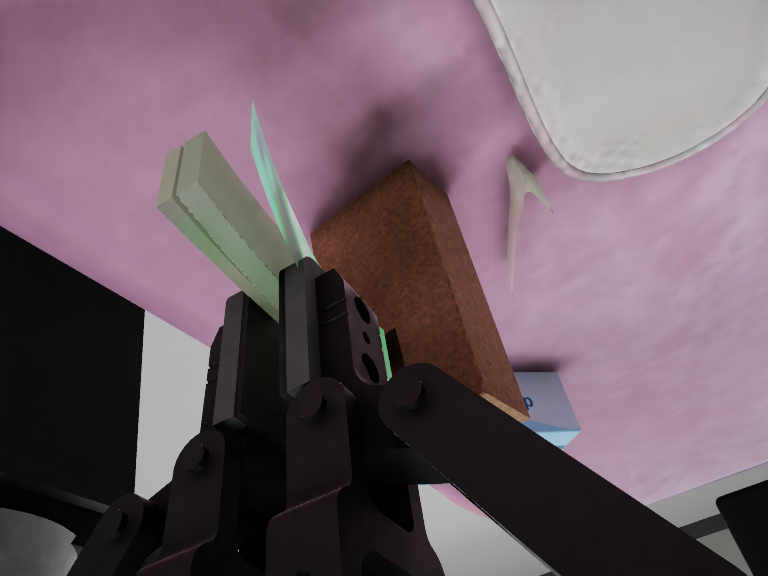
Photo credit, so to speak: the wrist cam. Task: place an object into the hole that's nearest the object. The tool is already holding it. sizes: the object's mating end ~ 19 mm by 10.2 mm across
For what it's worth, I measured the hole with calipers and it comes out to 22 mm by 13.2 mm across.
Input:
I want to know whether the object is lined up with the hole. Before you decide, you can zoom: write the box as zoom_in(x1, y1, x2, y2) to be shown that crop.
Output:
zoom_in(140, 150, 500, 510)
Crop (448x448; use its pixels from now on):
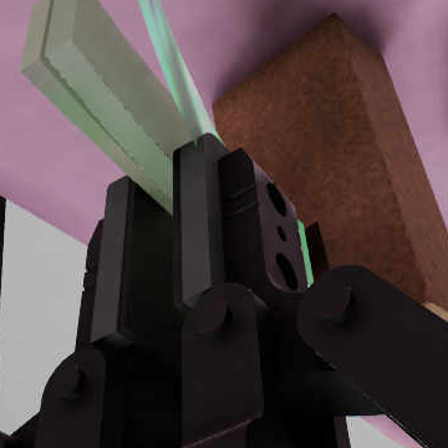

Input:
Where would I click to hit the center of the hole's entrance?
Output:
[304, 273]

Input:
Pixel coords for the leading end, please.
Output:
[290, 264]

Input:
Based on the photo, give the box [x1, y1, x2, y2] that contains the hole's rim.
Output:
[275, 220, 337, 327]

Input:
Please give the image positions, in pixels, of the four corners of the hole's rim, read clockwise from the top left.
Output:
[275, 247], [317, 220], [337, 301], [291, 327]

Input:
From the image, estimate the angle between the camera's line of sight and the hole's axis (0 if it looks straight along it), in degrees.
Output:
44°

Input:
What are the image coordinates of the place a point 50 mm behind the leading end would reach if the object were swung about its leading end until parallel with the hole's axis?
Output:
[115, 173]

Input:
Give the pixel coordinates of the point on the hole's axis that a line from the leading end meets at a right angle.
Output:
[284, 262]

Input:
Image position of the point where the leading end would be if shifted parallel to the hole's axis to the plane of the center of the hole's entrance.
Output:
[310, 274]

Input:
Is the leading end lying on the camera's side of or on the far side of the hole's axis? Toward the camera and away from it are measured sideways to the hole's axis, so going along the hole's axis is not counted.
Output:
camera's side

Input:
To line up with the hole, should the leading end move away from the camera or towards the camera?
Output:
away

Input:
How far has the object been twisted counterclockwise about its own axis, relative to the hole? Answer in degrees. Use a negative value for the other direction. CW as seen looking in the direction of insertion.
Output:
1

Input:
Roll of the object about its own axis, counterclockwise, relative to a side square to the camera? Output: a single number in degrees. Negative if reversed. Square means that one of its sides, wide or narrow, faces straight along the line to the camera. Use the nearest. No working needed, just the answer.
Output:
-26

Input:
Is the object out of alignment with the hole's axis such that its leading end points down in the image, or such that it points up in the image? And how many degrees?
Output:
down, 13°

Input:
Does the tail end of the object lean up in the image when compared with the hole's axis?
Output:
yes

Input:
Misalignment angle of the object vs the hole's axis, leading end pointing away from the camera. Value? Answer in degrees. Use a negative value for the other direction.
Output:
1
